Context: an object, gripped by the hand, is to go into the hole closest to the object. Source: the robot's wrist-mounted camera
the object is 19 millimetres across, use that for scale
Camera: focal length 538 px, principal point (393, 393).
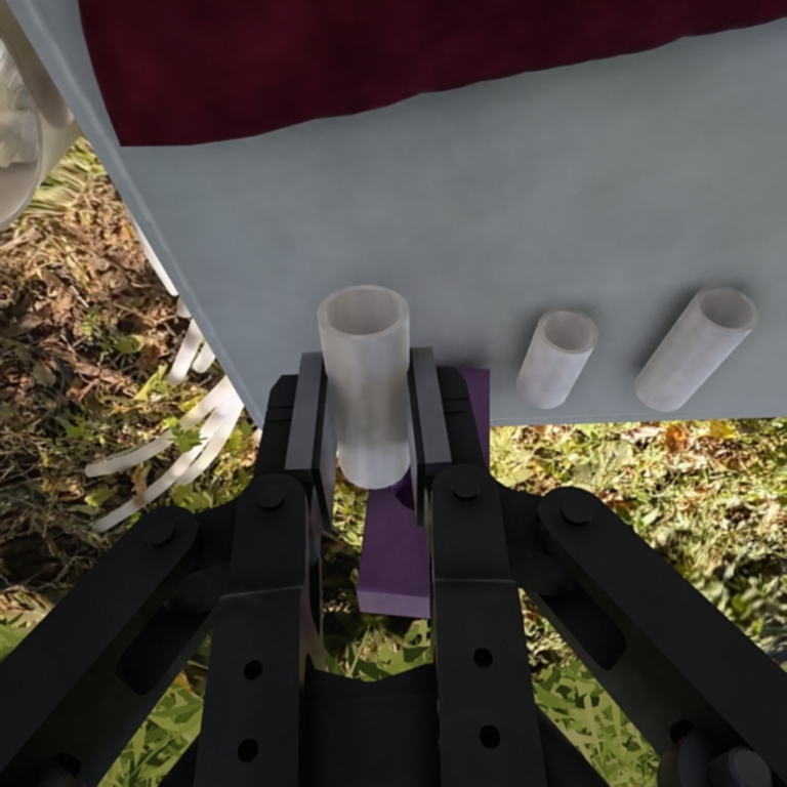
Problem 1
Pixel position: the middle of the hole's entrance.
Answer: (424, 479)
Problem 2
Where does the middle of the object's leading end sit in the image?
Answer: (374, 460)
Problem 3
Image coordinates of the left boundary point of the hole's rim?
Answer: (390, 476)
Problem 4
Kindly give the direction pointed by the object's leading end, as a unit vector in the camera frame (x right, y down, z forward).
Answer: [0.03, 0.71, 0.71]
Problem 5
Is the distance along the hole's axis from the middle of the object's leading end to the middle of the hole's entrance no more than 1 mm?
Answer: no
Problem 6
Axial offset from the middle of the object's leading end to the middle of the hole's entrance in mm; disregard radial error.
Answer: 27.9 mm
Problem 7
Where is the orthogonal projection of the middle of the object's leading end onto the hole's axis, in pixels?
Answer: (431, 440)
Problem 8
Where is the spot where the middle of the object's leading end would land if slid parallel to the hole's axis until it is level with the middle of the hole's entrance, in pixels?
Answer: (376, 496)
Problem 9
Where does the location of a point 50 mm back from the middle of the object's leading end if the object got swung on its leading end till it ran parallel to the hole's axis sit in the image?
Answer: (371, 352)
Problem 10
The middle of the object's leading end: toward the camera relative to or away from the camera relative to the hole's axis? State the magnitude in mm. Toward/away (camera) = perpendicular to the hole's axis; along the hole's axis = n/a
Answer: toward, 7.2 mm
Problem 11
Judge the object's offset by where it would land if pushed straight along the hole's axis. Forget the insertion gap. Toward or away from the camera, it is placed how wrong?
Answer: Too much toward the camera
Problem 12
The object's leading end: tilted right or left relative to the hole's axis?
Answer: right
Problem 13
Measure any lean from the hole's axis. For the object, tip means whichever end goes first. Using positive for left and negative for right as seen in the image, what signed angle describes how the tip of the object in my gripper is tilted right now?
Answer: -3°
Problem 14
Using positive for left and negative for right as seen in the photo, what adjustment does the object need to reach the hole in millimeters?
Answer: -15.2 mm
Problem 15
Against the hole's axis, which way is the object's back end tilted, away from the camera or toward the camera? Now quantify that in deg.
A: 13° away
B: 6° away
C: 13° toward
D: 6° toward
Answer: A
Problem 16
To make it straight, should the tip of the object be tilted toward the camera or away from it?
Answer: The tip should be tilted 13° away from the camera.
